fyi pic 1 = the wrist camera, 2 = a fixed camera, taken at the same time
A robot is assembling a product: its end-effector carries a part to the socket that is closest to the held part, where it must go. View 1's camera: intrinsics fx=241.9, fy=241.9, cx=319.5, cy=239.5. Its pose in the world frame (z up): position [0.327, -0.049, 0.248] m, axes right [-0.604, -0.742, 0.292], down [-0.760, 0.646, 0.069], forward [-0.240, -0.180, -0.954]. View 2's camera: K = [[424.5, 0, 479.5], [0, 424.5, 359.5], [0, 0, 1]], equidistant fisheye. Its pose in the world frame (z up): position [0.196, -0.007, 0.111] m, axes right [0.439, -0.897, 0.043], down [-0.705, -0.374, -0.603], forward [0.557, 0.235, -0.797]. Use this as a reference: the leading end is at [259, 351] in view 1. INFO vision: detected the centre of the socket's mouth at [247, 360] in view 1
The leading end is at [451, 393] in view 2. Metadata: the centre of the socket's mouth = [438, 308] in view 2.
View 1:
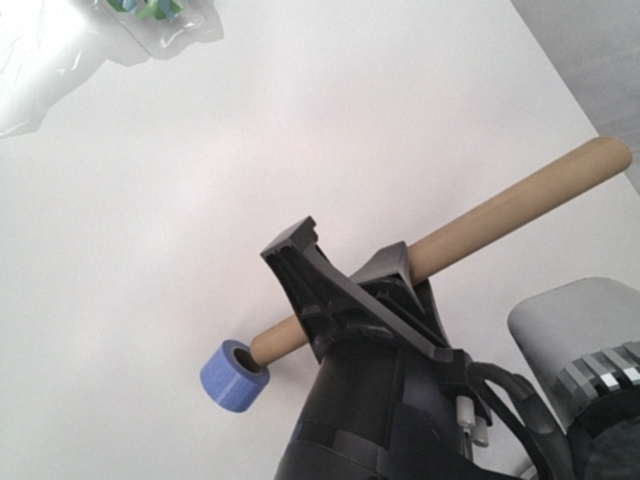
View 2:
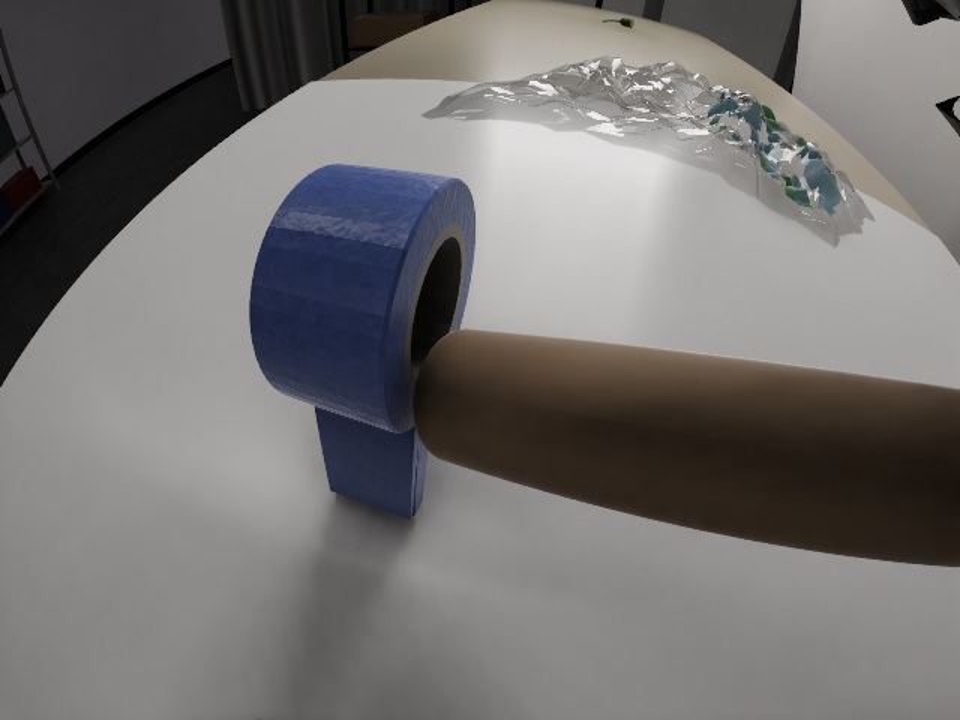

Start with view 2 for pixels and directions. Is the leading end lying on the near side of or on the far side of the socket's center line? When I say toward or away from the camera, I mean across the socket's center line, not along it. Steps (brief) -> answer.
View 2: leading end at [451, 393], socket at [438, 308]
View 1: leading end at [259, 351], socket at [247, 360]
Let g be the gap along the axis, d the offset away from view 2's camera, and s the offset downward in view 2
s ≈ 15.0 mm
In view 2 it looks 6.3 mm out along the axis: 0.97 g + 0.26 d - 0.03 s = 6.3
In view 1 it looks 3.5 mm across the axis (right is positive): -0.83 d + 0.55 s = 3.5
Solving: g = 5.4 mm, d = 5.7 mm
=> far side
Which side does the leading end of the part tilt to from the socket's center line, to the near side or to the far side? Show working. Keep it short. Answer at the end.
If it were straight, the part would be seen about 80° from end-on
It's seen about 53° from end-on
Its tail end leans 80 - 53 = 27° to the near side, so its leading end points to the far side
=> far side
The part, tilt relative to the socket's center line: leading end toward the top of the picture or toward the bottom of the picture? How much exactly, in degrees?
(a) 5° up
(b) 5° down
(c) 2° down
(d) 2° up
b
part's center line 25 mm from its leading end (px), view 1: [282, 338]
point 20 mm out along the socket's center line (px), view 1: [263, 339]
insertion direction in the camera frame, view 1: [-0.63, 0.76, -0.14]
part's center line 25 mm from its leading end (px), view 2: [570, 417]
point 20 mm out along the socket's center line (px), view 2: [544, 334]
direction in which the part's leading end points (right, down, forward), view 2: [-0.82, -0.12, 0.56]
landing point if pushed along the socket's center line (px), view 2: [426, 386]
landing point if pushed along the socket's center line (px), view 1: [255, 356]
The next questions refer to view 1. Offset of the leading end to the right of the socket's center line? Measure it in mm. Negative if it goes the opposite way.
3.4
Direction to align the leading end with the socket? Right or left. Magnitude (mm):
3.4 mm left
